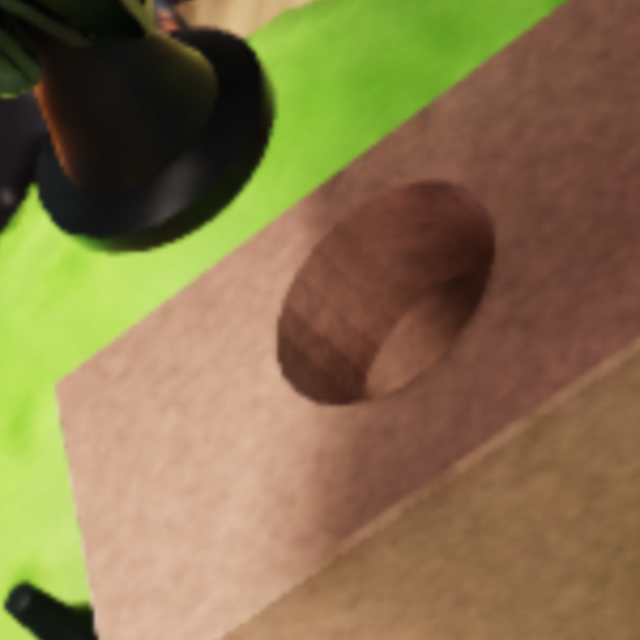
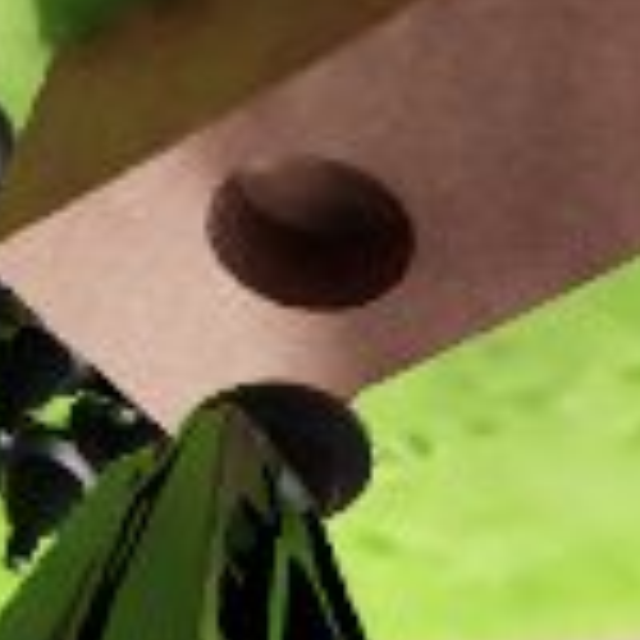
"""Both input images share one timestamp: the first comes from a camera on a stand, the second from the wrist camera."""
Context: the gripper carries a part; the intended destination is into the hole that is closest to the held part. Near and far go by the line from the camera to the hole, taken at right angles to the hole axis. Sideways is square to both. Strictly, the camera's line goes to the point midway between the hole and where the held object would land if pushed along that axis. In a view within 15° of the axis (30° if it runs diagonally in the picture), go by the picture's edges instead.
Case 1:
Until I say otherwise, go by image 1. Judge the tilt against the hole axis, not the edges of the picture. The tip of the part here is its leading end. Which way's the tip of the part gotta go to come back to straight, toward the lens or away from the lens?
Toward
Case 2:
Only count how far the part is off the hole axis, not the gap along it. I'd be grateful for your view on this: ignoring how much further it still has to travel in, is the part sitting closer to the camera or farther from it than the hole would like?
closer
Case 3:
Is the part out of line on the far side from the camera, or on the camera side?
On the camera side, 2.1 mm.
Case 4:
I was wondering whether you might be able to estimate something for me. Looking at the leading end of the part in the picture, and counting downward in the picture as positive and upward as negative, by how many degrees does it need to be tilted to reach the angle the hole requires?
-6°
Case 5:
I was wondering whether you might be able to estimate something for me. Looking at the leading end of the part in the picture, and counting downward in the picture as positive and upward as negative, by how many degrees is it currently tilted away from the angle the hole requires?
+6°
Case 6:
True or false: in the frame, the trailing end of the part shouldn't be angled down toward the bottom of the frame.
False
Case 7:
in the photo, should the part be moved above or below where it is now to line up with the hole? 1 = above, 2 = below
1
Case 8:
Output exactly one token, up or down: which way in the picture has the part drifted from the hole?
down
